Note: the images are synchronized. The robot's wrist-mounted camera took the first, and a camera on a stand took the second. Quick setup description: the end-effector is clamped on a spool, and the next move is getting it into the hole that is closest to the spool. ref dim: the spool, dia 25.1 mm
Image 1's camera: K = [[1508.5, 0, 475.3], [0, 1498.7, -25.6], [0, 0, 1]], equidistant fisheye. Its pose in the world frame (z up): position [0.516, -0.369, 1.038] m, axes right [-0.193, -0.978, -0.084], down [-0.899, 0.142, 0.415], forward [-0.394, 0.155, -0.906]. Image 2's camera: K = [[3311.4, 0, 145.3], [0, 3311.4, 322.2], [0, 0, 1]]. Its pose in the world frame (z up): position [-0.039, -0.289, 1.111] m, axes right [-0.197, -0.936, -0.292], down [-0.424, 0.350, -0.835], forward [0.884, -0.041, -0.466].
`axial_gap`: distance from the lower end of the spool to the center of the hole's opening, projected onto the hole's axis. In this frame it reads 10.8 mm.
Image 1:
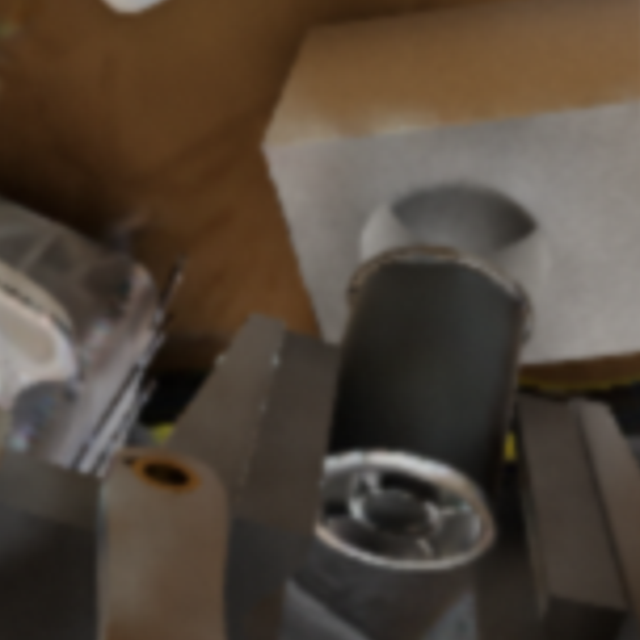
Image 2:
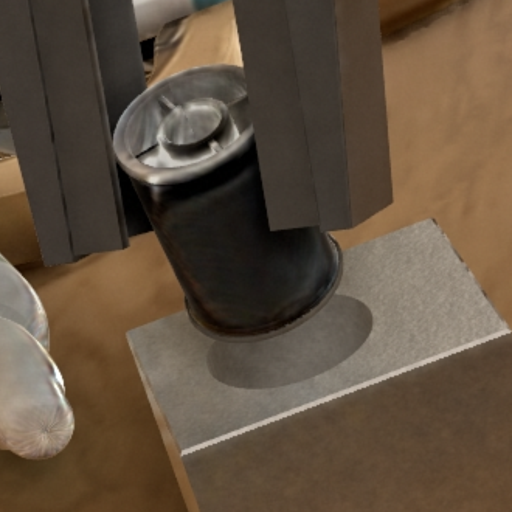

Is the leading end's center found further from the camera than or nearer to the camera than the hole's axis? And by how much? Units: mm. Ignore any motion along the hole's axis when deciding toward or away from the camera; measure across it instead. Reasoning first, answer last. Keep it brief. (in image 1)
Image 1: leading end at x=440, y=309, hole at x=454, y=259
Image 2: leading end at x=264, y=283, hole at x=289, y=340
Let g be the gap along the axis, d the offset away from image 1's camera, and s the offset to the right in image 1
s ≈ -0.8 mm
In image 1 it looks 6.8 mm out along the axis: 0.59 g + 0.81 d = 6.8
In image 2 it looks 9.3 mm out along the axis: 0.88 g - 0.47 d - 0.12 s = 9.3
Solving: g = 10.8 mm, d = 0.6 mm
So: Further, 0.6 mm
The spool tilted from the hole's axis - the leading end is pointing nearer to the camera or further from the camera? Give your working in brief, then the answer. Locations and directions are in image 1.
If it were straight, the spool would be seen about 38° from end-on
It's seen about 51° from end-on
Its rear end leans 51 - 38 = 13° further from the camera, so its leading end points nearer to the camera
So: Nearer
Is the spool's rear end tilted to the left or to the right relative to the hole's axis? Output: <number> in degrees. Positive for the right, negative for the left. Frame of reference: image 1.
-2
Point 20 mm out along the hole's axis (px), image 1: x=439, y=349
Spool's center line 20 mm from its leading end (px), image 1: x=414, y=428
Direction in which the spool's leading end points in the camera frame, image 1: [0.14, -0.60, 0.79]
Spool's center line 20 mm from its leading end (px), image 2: x=220, y=187
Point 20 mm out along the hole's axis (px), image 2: x=252, y=228
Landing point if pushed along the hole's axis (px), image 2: x=284, y=343
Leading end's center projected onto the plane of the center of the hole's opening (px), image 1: x=448, y=262
